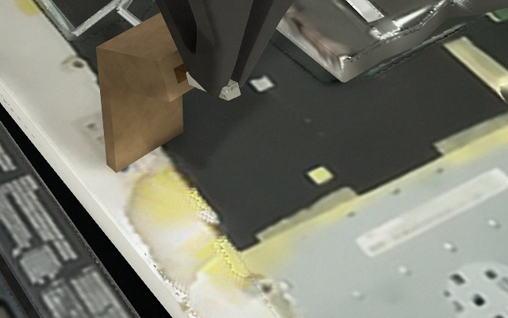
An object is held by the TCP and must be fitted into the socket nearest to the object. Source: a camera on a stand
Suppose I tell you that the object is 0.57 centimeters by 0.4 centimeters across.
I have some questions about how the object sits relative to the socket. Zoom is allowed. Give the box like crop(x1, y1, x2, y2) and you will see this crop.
crop(130, 20, 260, 150)
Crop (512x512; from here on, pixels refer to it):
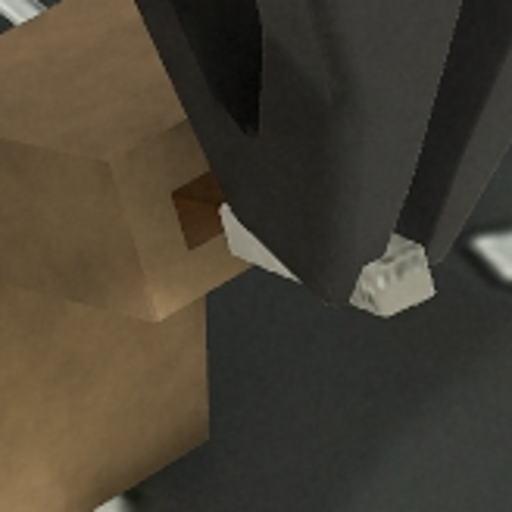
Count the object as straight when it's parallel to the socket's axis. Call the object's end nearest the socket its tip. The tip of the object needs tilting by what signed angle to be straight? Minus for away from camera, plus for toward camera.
+7°
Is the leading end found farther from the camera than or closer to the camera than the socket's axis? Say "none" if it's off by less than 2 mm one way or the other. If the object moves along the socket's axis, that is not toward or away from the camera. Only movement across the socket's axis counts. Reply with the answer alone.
none
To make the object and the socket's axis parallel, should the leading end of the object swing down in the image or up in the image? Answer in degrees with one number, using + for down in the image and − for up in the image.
6
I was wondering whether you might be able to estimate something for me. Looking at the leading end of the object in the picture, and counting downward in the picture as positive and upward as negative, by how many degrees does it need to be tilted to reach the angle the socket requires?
+6°
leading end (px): (254, 216)
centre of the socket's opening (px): (213, 203)
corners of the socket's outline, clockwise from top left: (170, 192), (237, 154), (255, 213), (188, 252)
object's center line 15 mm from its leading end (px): (357, 262)
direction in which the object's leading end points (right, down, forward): [-0.53, -0.28, 0.80]
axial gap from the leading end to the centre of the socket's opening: 5 mm
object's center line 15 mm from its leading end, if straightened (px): (381, 245)
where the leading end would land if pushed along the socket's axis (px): (214, 206)
